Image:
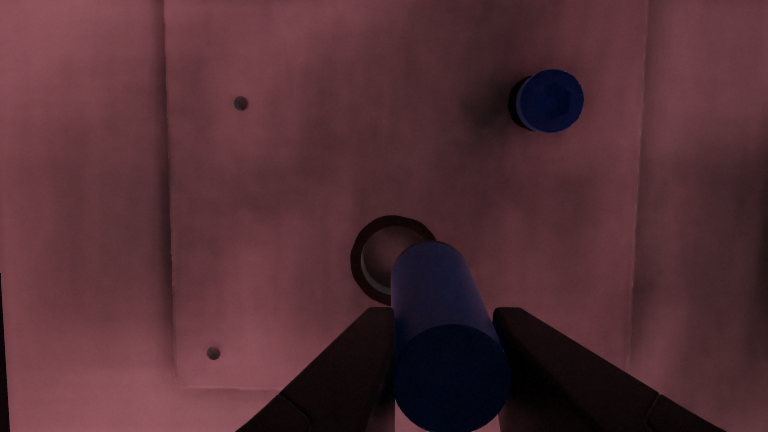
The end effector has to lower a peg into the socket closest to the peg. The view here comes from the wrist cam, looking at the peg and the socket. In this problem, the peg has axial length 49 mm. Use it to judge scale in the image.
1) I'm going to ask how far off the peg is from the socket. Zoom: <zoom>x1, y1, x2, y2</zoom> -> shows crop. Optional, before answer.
<zoom>310, 180, 540, 410</zoom>
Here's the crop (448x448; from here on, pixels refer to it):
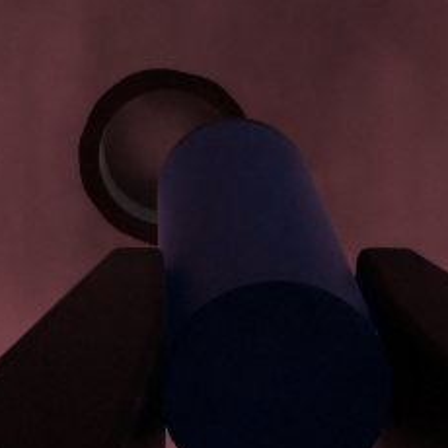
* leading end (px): (234, 190)
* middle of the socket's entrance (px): (168, 158)
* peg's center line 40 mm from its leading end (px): (264, 339)
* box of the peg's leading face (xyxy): [157, 116, 310, 263]
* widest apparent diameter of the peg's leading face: 154 px
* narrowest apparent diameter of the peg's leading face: 146 px
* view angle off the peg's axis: 16.5°
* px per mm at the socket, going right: 8.1
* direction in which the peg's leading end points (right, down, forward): [0.01, -0.19, 0.98]
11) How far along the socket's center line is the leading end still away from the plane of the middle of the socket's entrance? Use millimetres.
Unclear from nearly end-on: roughly 13 to 31 mm. A look from the side would settle it.
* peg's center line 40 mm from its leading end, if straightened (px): (241, 302)
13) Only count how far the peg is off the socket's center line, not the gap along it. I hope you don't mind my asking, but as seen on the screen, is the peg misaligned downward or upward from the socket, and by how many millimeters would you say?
Upward, 1.2 mm
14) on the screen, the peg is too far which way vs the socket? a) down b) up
b
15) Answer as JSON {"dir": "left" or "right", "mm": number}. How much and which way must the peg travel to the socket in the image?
{"dir": "left", "mm": 7.7}
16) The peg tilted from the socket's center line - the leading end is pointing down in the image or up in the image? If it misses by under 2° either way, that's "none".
up
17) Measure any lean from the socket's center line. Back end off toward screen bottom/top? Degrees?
Toward screen bottom, 4.1°
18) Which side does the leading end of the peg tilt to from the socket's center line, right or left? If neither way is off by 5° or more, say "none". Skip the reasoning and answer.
none
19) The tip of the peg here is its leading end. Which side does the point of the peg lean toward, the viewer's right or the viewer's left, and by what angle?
The viewer's left, 2.4°
